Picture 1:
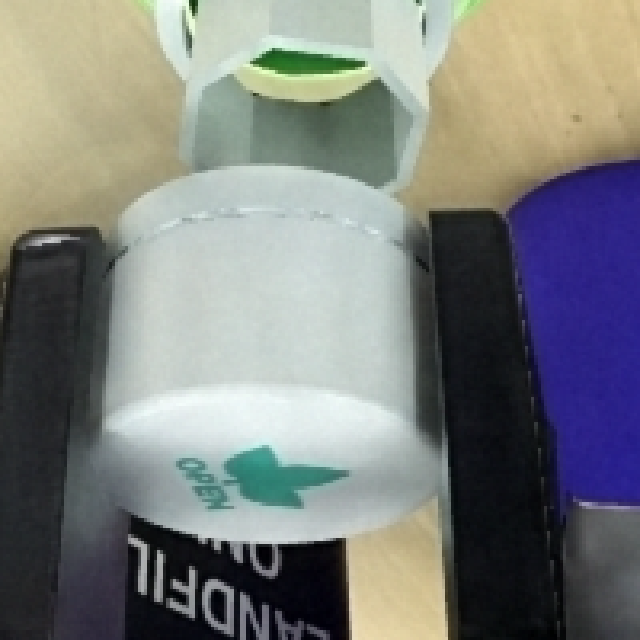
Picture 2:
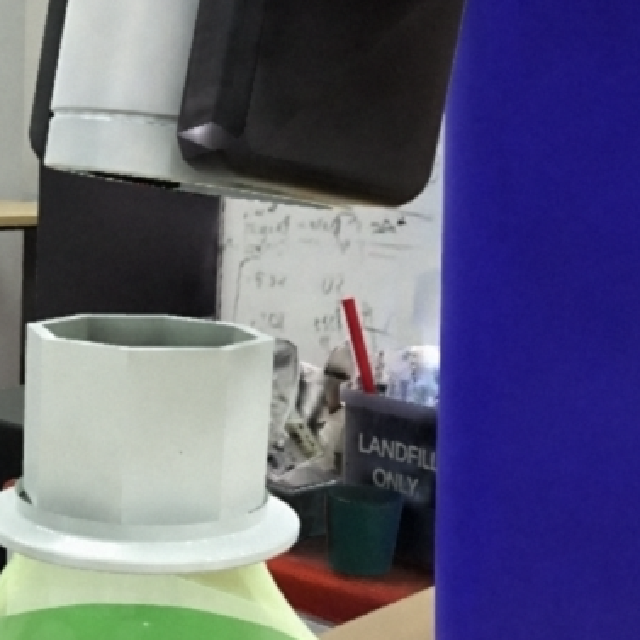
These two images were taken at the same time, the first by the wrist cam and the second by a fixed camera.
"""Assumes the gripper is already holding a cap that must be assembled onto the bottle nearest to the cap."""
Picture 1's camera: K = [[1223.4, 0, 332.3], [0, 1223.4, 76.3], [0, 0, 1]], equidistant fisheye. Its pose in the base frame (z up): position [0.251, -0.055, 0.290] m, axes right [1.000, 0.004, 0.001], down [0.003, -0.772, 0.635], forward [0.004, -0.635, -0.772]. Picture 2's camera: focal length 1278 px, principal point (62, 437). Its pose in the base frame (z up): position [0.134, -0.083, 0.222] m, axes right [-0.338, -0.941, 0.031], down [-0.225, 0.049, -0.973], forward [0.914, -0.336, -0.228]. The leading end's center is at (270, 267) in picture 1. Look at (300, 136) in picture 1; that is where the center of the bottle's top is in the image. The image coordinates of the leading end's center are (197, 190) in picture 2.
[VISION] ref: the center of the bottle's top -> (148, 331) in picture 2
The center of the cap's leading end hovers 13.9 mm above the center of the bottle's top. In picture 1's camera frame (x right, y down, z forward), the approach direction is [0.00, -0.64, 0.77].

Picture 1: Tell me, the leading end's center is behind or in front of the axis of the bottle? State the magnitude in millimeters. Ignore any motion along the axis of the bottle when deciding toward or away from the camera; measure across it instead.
Behind, 3.4 mm
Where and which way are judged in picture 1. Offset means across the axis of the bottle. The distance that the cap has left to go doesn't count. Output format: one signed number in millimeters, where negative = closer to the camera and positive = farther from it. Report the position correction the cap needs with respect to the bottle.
-3.4
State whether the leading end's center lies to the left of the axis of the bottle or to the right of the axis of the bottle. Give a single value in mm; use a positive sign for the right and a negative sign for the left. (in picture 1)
-2.3
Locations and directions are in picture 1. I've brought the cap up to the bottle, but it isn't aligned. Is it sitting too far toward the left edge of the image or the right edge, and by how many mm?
The left edge, 2.3 mm
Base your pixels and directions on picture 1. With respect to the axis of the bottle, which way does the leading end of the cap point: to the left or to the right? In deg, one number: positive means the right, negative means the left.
-0.8
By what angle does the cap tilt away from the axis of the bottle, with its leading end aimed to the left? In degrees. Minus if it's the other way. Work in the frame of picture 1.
0.8
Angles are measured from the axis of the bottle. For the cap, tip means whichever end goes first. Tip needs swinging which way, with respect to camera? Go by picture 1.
Away from the camera.
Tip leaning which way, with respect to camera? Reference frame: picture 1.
Toward the camera.
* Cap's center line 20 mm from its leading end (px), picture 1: (266, 472)
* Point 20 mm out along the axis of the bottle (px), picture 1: (296, 296)
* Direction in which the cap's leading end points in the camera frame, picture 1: [-0.01, -0.73, 0.68]
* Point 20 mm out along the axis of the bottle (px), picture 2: (158, 123)
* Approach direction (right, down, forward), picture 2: [-0.03, 0.97, 0.23]
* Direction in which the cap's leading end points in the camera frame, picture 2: [-0.15, 0.97, 0.17]
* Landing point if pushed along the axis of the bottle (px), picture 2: (189, 334)
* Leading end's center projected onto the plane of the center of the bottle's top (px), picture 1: (276, 160)
